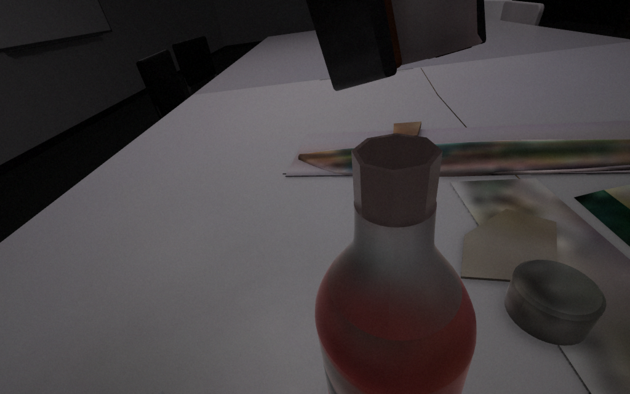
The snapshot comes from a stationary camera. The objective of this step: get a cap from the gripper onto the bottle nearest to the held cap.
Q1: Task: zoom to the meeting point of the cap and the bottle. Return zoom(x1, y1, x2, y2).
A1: zoom(280, 0, 570, 290)
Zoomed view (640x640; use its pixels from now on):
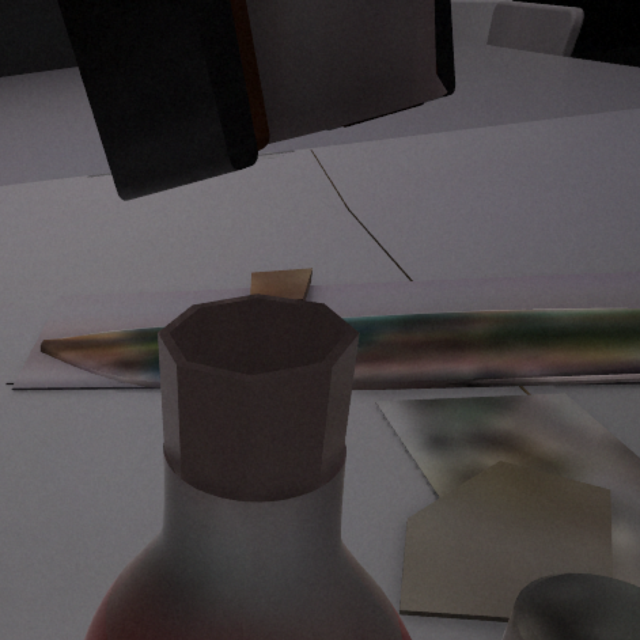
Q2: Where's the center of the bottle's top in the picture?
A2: [255, 332]
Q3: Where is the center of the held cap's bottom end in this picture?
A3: [288, 130]
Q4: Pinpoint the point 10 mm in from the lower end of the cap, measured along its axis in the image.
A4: [278, 31]
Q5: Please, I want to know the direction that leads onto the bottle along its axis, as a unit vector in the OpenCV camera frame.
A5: [0.12, 0.82, 0.56]
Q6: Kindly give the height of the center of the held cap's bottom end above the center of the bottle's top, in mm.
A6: 22.2 mm
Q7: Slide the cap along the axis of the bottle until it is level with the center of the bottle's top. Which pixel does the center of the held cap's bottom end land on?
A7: [278, 310]
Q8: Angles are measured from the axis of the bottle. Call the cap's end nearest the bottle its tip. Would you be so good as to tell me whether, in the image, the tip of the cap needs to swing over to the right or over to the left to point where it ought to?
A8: It needs to swing 9.3° over to the left.
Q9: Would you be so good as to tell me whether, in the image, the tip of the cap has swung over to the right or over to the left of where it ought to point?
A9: It has swung 9.3° over to the right.
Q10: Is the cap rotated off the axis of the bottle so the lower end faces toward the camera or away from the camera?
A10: Toward
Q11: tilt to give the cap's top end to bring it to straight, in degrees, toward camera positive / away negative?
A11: +8.1°
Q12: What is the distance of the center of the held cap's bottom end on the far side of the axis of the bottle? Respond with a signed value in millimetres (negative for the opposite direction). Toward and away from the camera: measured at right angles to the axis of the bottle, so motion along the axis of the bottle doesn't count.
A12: 6.7
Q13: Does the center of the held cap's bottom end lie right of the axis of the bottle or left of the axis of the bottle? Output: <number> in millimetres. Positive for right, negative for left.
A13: 2.8
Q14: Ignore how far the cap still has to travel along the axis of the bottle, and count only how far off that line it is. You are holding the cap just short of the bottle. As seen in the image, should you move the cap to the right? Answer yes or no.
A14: No
